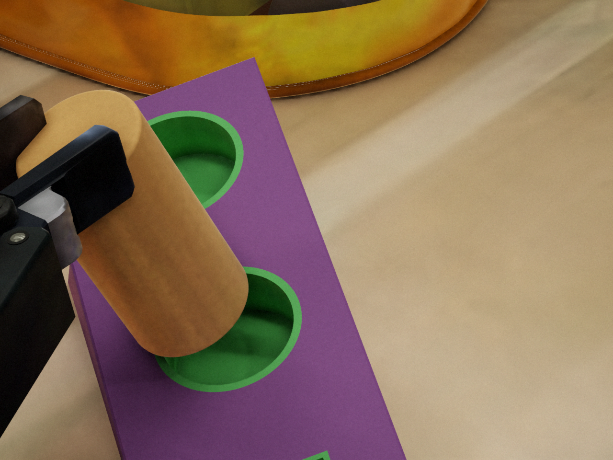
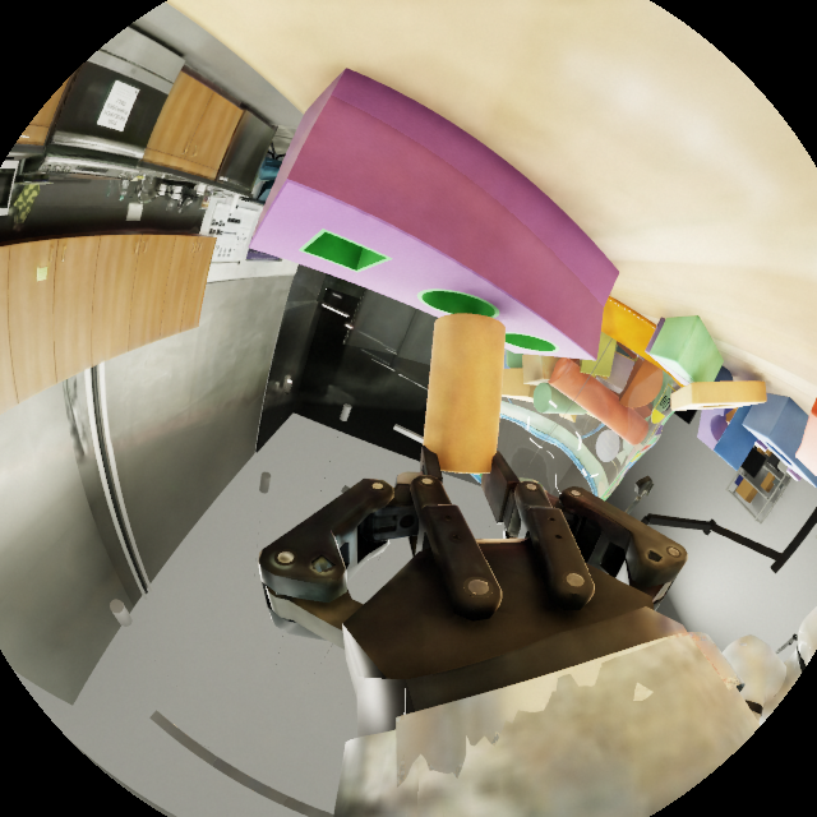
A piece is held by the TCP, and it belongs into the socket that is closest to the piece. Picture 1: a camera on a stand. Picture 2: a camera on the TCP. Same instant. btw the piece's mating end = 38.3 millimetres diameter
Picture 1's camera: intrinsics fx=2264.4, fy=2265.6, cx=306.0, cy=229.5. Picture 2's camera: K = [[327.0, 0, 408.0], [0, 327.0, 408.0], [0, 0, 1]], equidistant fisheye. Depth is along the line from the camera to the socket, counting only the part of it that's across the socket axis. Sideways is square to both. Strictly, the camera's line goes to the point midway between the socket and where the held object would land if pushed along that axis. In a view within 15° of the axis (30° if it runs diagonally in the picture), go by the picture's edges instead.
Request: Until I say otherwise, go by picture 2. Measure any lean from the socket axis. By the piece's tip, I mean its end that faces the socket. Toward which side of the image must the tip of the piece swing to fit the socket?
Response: Right
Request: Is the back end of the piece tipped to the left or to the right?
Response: right
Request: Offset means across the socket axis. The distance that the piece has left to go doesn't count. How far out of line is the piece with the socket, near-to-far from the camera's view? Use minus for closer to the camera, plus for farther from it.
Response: -2 mm
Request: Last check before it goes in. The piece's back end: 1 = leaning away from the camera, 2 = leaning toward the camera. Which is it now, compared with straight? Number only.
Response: 2
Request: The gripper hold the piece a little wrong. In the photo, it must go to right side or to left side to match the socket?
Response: Left side
